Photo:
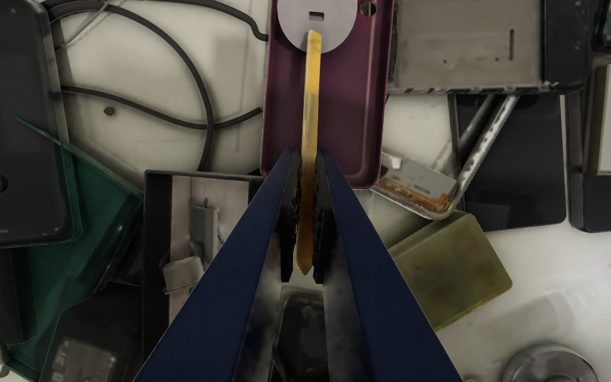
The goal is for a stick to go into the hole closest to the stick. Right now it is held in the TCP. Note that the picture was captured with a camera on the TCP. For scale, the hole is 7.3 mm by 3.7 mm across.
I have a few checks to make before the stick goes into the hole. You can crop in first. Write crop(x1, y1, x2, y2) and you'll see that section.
crop(260, 0, 360, 100)
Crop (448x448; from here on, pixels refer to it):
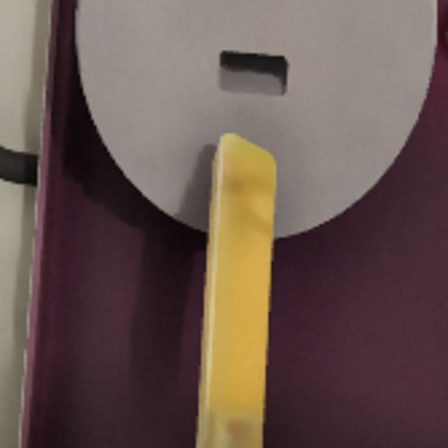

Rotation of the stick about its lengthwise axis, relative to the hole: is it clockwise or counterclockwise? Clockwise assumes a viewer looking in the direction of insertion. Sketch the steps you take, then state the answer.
Across its leading end, its midline runs from [217, 139] to [271, 162]
Matched to the hole, that would run from [215, 148] to [274, 152]
So it's rolled about 18° clockwise
=> clockwise

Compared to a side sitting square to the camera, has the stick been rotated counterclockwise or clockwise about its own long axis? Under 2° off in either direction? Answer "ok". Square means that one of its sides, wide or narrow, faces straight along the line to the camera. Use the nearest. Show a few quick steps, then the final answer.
Across its leading end, its midline runs from [217, 139] to [271, 162]
Square to the camera, that would run from [215, 149] to [274, 152]
So it's rolled about 19° clockwise
=> clockwise

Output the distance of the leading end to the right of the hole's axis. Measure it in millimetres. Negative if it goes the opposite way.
-0.3

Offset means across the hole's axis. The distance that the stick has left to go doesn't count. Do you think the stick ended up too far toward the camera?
No

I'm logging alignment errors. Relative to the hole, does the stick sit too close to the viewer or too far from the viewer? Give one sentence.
It sits too far from the viewer.

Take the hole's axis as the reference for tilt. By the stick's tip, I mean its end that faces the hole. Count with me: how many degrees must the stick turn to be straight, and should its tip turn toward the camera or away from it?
2 degrees, away from the camera.

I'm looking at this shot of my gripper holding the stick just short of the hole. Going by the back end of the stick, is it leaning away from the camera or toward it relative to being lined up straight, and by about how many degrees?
Away from the camera, 2°

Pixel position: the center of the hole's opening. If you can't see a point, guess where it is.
[253, 74]

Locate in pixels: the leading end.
[244, 150]

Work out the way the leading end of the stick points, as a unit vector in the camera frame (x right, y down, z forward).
[0.05, -0.98, 0.20]

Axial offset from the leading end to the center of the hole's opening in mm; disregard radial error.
4.7 mm

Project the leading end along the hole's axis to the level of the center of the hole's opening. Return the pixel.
[247, 117]

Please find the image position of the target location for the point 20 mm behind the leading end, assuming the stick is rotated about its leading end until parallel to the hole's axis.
[233, 299]

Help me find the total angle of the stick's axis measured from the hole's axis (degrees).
2
